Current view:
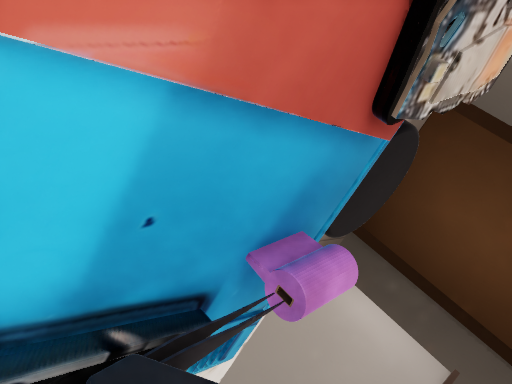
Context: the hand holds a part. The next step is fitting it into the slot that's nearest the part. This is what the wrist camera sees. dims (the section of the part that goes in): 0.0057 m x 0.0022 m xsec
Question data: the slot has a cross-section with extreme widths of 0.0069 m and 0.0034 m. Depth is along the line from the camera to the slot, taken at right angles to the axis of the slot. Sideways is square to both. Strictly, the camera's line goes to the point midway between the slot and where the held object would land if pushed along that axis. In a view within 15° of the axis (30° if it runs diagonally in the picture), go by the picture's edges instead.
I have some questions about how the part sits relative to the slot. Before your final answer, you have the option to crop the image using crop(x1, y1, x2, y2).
crop(200, 250, 310, 360)
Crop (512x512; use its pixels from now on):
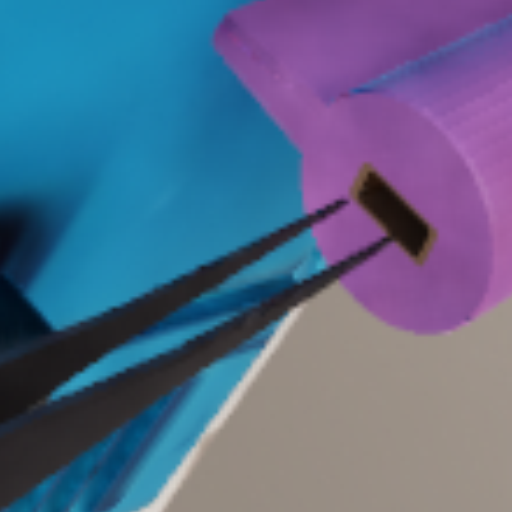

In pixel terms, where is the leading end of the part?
(368, 220)

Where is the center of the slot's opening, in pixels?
(393, 214)

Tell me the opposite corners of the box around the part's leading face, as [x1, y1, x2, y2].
[341, 196, 395, 244]

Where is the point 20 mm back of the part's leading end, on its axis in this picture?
(199, 318)

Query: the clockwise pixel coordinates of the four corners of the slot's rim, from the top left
(370, 168), (431, 230), (415, 259), (355, 198)

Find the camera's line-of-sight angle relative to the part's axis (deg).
42

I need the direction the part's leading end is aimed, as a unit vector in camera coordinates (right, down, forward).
[0.62, -0.17, 0.76]

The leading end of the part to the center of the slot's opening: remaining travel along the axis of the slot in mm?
3.1 mm

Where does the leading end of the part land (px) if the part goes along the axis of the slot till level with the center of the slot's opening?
(394, 206)

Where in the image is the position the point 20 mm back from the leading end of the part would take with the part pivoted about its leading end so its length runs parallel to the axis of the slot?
(181, 320)

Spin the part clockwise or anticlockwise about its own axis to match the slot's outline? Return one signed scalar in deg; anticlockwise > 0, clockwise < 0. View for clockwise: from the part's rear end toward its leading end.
-6

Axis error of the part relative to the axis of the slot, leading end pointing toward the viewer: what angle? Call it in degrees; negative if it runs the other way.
-5
